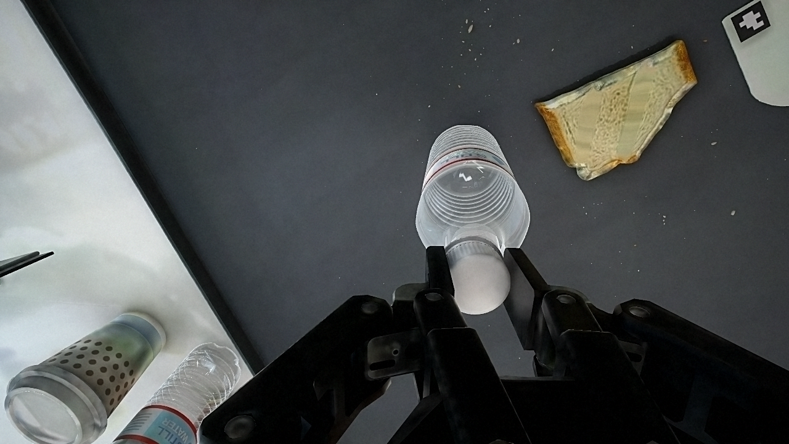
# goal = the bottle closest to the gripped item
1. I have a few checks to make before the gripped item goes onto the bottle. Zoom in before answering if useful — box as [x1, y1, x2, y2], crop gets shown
[400, 180, 540, 320]
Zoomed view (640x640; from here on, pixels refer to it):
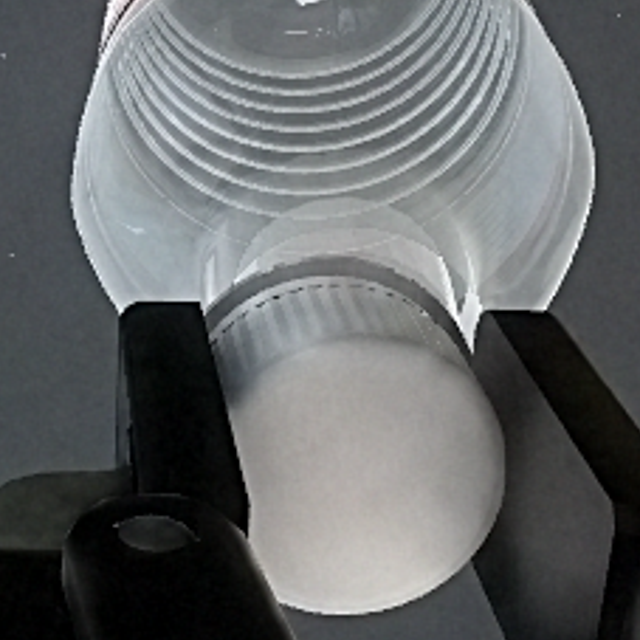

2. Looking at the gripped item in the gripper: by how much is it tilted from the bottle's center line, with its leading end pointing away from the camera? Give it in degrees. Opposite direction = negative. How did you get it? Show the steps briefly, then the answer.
If it were straight, the gripped item would be seen about 28° from end-on
It's seen about 26° from end-on
Its back end leans 28 - 26 = 2° towards the camera, so its leading end points away from the camera
So: 2

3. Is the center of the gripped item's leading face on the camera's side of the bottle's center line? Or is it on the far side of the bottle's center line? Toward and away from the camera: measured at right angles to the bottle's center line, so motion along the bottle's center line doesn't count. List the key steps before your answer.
Leading end at [319, 398], bottle at [347, 354]
Gap along the axis ≈ 17.4 mm
Pushed straight on, it lands at [312, 314]
Its miss has a component of 42.7 px towards the camera
Scale that way ≈ 9.29 px/mm
Offset = 42.7 / 9.29 = 4.6 mm
So: Camera's side

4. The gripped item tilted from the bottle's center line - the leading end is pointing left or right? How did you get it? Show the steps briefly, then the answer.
Leading end at [319, 398]
10 mm back along its center line: [339, 447]
If it were straight, that would be at [324, 454]
The difference has a component of 15.8 px right
At about 12.1 px/mm, that's 15.8 / 12.1 = 1.3 mm
Its back end leans asin(1.3 / 10) = 7° that way, so its leading end points left
So: Left

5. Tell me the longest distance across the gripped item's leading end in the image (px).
311 px

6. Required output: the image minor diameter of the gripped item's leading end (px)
278 px

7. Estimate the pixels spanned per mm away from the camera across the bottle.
9.2
